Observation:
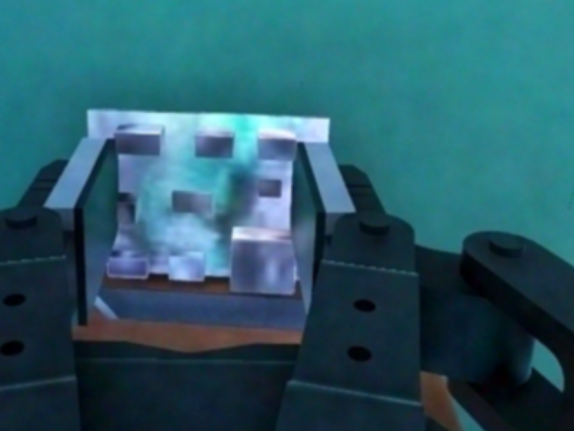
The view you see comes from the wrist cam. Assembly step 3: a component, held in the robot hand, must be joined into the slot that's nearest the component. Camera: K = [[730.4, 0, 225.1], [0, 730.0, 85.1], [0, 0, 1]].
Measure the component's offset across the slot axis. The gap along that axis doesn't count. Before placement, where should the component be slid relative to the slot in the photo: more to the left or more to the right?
It should be slid more to the right.

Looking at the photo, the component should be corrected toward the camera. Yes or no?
Yes

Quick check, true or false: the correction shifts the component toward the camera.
True

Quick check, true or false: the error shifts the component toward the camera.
False
